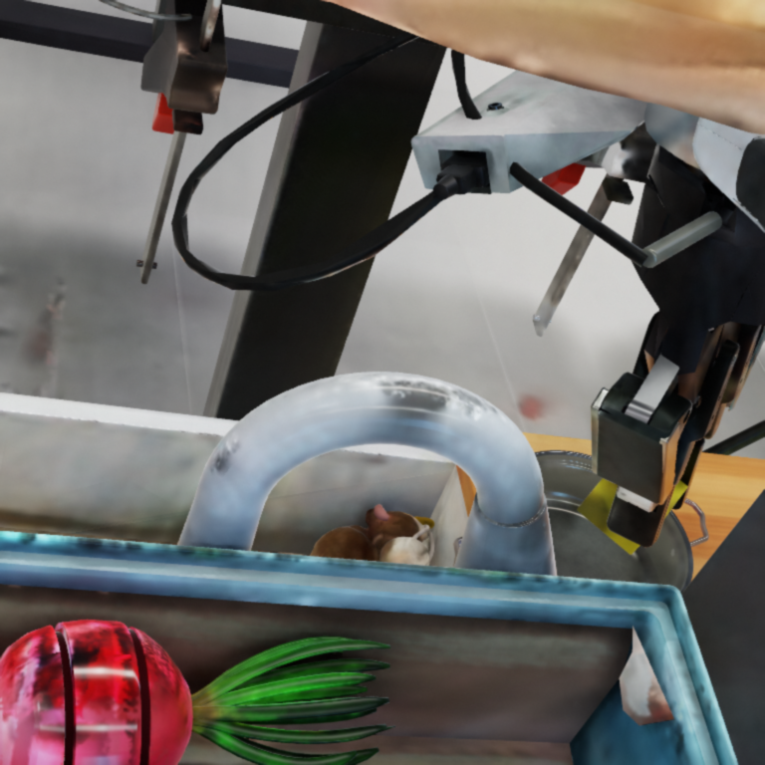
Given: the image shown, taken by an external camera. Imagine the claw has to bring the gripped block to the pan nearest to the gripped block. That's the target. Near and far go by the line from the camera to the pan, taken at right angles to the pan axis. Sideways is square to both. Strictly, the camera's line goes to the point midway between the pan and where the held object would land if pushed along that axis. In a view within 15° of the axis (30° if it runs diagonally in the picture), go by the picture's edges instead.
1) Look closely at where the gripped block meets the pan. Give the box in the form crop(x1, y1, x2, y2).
crop(375, 375, 765, 765)
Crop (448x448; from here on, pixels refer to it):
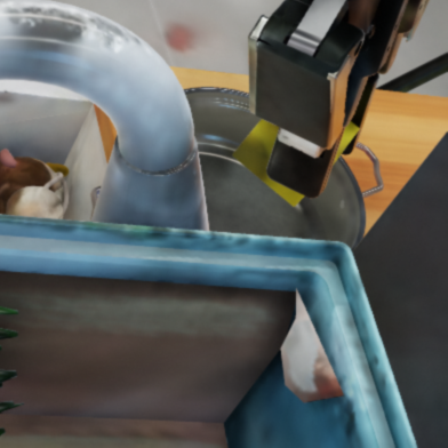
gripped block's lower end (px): [277, 163]

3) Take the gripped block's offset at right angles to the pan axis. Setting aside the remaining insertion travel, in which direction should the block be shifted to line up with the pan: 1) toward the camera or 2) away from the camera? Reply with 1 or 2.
2

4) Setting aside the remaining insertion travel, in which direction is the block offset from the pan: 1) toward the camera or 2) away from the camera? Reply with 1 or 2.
1
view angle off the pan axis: 48 degrees
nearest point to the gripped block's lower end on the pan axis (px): [268, 147]

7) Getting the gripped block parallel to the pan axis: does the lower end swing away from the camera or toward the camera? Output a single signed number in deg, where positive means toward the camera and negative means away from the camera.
0
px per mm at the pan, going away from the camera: 1.7

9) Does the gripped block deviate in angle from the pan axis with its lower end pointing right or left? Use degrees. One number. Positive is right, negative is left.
-7
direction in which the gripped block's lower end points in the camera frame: [-0.39, 0.64, 0.67]
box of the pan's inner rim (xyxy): [138, 90, 362, 275]
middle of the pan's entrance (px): [250, 178]

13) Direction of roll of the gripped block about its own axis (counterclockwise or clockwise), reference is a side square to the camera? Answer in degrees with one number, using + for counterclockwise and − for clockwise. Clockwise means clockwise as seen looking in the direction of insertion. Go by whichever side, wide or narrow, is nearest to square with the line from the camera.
2
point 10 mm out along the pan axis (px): [260, 162]
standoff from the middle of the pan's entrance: 19 mm
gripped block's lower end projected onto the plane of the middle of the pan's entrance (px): [258, 193]
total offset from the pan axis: 8 mm
